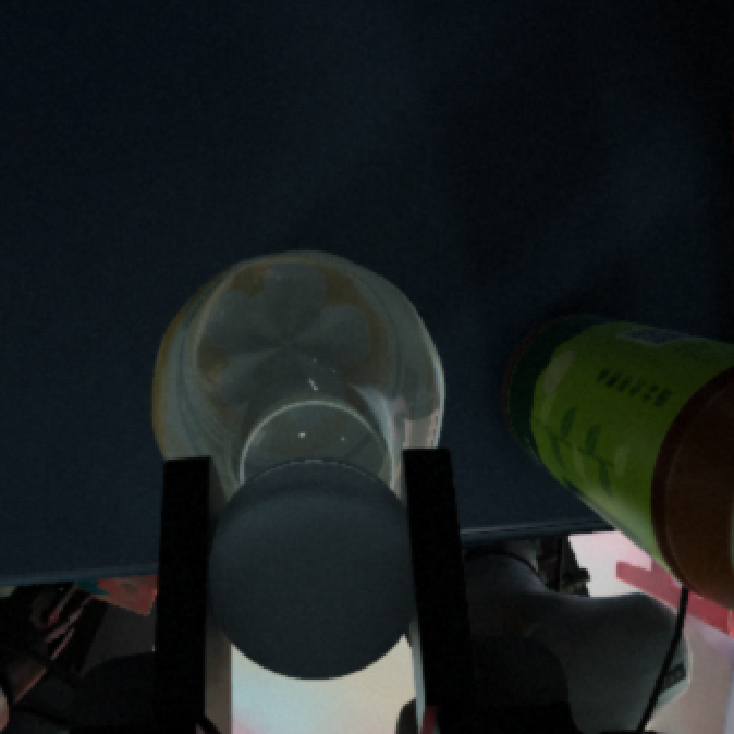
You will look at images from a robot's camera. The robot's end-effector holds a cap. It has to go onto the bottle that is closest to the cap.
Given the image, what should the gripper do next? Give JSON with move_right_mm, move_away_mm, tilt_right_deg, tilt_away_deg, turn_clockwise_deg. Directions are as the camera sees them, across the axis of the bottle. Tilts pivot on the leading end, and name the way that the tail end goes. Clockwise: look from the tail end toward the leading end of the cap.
{"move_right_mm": 1.7, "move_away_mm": -10.9, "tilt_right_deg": 3, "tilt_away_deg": 1, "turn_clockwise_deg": 0}
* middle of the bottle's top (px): [314, 476]
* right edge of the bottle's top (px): [396, 463]
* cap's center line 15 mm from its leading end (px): [314, 589]
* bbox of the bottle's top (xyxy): [231, 395, 395, 553]
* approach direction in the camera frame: [-0.09, -0.31, 0.95]
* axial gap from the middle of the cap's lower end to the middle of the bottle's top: 2 mm
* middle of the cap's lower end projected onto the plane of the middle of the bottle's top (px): [314, 545]
